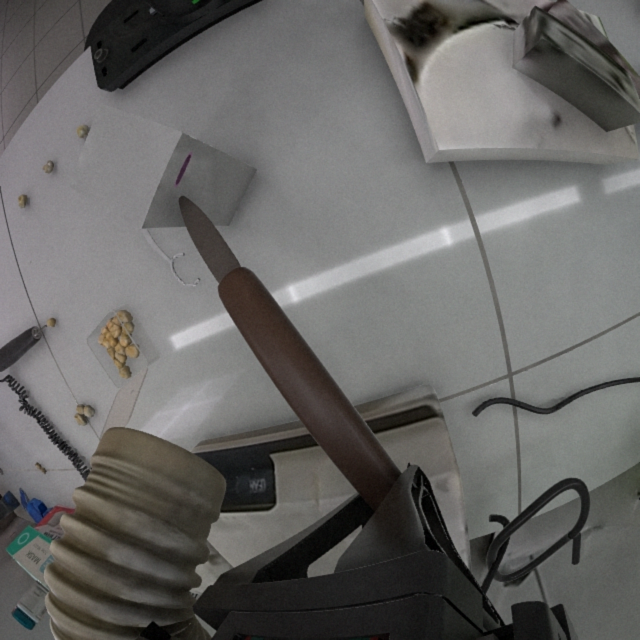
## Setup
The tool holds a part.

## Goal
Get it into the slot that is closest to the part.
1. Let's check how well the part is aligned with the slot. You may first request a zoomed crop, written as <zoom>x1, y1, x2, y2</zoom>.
<zoom>130, 140, 270, 280</zoom>
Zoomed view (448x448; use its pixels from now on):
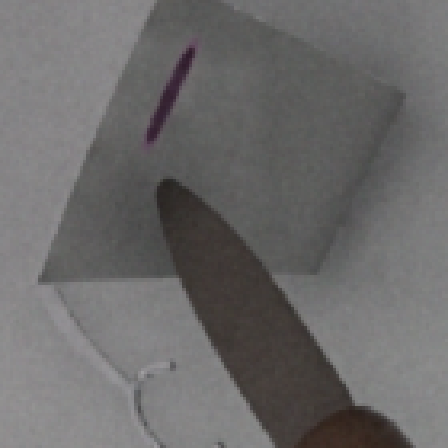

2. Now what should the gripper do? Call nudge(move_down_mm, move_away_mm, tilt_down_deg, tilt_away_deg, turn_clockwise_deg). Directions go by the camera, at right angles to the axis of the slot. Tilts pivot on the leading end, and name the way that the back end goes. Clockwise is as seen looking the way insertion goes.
nudge(-10.7, -4.5, -24, 8, 0)
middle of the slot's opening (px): (170, 95)
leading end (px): (161, 183)
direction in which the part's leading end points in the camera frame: [-0.58, -0.81, 0.04]
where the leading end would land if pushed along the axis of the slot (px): (147, 176)
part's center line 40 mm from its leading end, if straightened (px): (413, 317)
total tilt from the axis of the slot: 25°
